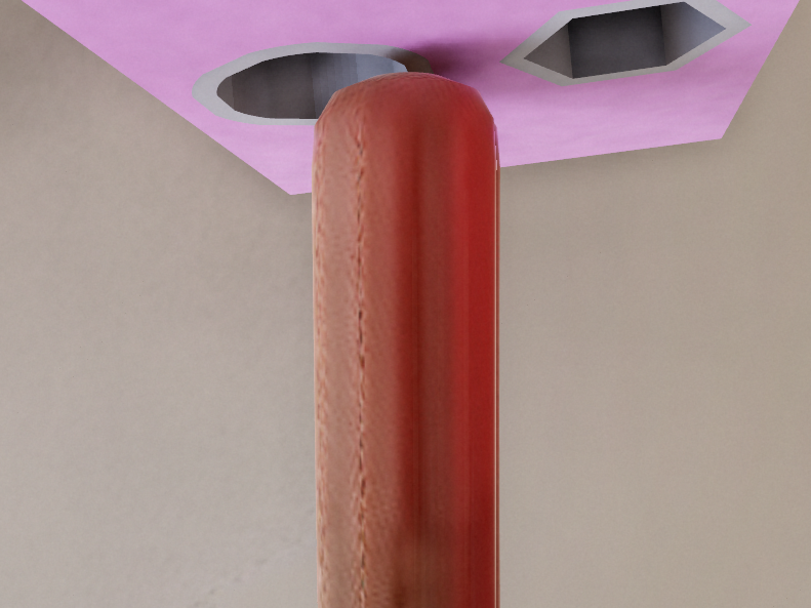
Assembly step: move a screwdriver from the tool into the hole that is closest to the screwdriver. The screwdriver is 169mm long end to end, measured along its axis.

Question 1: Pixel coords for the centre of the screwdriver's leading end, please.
(406, 76)
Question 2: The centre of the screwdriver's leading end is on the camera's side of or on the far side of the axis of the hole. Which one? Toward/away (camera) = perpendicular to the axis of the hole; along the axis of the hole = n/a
camera's side
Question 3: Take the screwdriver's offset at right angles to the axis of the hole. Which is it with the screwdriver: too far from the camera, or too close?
Too close to the camera, 4.0 mm.
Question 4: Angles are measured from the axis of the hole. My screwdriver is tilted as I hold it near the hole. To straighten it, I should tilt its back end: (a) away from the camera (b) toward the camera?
b
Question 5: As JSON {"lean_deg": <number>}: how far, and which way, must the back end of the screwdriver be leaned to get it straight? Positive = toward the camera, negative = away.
{"lean_deg": 6}
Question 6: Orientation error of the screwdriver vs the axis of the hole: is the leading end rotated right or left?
right
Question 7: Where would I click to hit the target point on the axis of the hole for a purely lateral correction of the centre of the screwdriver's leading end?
(316, 98)
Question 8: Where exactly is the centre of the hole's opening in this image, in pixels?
(316, 88)
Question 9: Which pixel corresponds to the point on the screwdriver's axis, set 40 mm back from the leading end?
(409, 493)
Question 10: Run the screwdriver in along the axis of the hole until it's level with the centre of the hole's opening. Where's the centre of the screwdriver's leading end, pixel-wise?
(405, 67)
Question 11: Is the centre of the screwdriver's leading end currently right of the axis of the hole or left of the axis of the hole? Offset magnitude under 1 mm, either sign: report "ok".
right
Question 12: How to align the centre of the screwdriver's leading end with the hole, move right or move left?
left
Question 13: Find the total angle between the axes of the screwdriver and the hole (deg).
7°
